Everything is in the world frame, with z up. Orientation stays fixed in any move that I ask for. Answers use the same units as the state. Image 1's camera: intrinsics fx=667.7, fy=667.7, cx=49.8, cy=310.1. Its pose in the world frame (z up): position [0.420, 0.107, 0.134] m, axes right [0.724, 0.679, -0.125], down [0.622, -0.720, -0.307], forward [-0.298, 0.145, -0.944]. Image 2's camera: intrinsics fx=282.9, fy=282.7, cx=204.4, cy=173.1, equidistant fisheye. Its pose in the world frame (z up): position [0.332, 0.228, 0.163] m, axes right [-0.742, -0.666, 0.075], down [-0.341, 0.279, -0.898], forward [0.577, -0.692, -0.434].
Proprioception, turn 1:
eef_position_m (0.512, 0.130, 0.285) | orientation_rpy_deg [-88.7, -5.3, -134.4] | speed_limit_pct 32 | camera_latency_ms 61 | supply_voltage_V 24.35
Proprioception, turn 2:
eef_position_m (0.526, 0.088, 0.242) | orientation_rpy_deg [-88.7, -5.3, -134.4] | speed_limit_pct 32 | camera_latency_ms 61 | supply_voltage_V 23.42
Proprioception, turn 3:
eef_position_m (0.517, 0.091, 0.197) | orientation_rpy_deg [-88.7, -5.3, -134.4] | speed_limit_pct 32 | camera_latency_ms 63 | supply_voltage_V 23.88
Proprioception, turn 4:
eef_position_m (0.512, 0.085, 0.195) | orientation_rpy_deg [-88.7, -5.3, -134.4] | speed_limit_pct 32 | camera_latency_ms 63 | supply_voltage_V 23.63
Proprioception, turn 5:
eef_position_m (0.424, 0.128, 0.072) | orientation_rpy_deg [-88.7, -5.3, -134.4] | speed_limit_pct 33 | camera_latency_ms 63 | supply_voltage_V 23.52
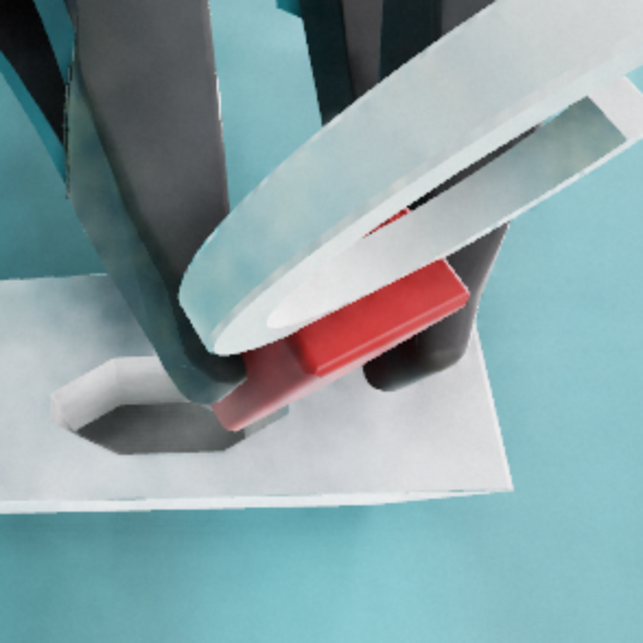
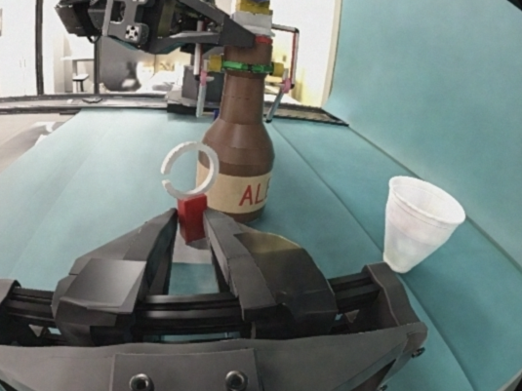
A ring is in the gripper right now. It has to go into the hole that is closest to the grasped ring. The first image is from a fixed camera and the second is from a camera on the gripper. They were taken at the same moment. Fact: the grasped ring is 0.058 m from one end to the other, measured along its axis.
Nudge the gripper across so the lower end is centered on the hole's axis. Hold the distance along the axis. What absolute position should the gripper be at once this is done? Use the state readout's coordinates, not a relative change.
(0.419, 0.119, 0.072)
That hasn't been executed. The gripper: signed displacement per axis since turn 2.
(-0.102, 0.040, -0.170)
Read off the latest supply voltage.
23.52 V
